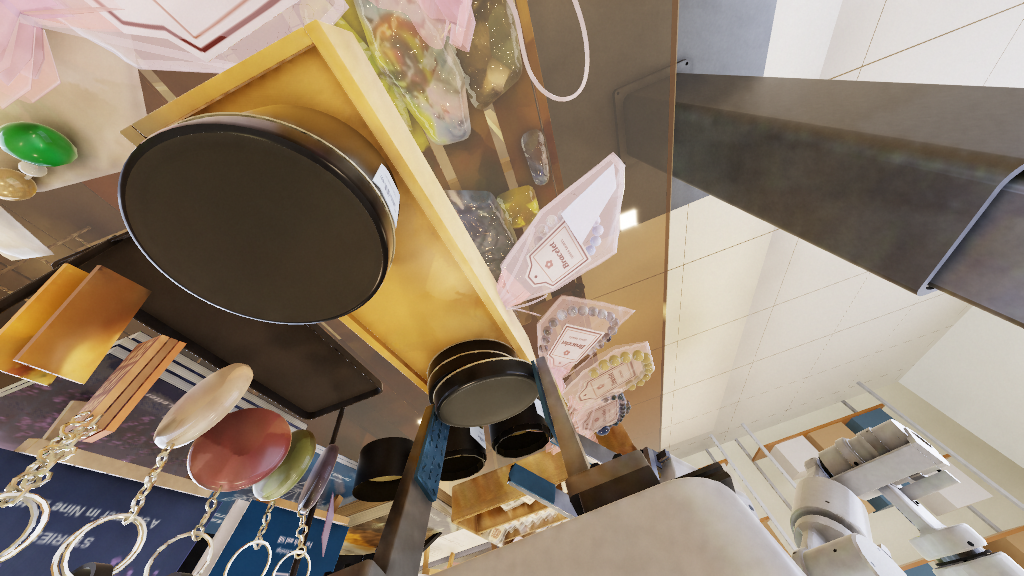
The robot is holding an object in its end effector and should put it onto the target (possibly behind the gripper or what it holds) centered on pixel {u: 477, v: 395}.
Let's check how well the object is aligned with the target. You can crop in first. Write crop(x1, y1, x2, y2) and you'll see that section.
crop(350, 230, 580, 460)
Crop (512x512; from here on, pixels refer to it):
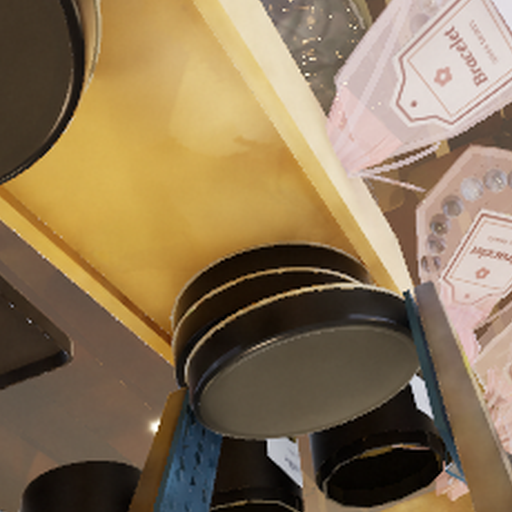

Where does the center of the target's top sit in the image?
[284, 367]

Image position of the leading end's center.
[306, 352]

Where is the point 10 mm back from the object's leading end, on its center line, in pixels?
[313, 385]

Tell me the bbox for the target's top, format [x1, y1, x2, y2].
[175, 298, 387, 425]

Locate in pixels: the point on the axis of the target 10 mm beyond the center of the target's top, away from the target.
[288, 396]

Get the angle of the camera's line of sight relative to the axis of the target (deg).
57°

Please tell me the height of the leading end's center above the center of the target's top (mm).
7.0 mm

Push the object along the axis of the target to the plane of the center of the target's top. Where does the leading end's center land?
[302, 331]

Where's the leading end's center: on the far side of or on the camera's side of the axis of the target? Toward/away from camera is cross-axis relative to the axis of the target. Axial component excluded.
Camera's side

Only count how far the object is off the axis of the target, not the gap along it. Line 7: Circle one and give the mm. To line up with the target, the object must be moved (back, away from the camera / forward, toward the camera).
Back, away from the camera, 16.0 mm

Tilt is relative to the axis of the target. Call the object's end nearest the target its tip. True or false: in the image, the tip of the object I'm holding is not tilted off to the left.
False

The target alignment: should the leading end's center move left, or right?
Left

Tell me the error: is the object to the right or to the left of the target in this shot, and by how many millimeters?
To the right, 6.8 millimeters

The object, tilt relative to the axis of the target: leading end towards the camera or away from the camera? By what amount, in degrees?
Towards, 7°

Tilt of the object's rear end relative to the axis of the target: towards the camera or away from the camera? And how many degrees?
Away, 7°
